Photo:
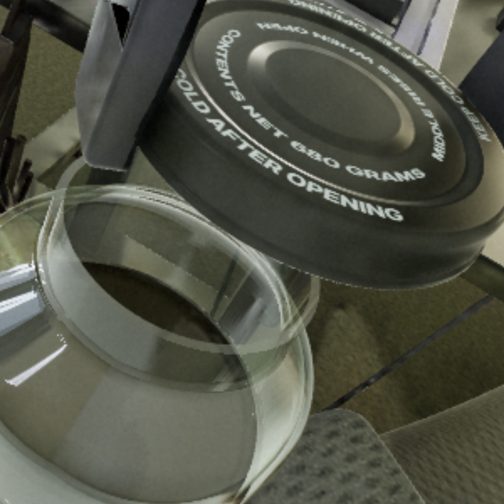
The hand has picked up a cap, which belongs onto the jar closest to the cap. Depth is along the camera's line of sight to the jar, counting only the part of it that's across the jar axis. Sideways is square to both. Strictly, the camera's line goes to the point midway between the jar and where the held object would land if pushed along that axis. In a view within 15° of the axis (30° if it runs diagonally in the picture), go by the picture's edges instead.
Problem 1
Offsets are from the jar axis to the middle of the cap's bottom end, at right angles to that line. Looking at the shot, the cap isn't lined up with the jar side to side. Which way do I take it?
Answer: Left
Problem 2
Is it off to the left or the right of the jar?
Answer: right
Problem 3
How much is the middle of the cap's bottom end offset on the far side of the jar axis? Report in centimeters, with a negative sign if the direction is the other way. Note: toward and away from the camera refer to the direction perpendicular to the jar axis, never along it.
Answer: -0.5
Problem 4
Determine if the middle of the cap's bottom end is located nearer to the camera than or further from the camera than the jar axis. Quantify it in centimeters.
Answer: Nearer, 0.5 cm
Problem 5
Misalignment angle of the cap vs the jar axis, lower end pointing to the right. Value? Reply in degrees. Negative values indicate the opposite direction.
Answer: 1
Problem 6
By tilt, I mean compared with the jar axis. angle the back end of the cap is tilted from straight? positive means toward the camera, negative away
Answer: +2°
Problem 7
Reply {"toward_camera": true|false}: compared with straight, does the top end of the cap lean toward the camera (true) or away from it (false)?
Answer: {"toward_camera": true}
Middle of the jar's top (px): [192, 235]
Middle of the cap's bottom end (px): [306, 137]
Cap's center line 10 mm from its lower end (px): [334, 90]
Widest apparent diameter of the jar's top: 289 px
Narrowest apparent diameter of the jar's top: 184 px
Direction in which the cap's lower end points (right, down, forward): [-0.32, 0.66, 0.68]
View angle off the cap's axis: 60°
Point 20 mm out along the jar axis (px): [231, 164]
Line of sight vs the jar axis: 51°
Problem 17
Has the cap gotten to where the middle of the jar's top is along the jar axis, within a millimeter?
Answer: No
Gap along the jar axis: 3.5 cm
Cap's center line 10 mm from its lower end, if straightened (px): [336, 90]
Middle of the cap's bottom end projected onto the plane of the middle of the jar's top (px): [223, 270]
